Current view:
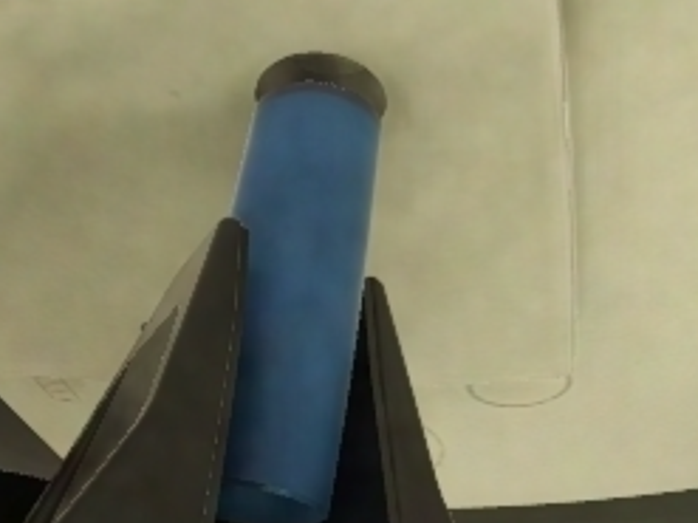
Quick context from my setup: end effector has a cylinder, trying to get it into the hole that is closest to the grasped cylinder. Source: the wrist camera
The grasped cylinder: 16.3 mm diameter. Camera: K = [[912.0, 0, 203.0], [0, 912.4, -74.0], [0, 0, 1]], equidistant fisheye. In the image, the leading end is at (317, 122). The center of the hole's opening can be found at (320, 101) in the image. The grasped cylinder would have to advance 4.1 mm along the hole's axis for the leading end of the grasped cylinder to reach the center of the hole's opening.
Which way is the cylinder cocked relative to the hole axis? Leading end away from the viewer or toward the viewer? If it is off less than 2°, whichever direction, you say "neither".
toward
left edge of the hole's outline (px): (255, 91)
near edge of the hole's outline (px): (327, 53)
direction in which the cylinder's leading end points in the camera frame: [0.21, -0.62, 0.75]
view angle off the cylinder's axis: 51°
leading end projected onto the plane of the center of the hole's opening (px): (321, 99)
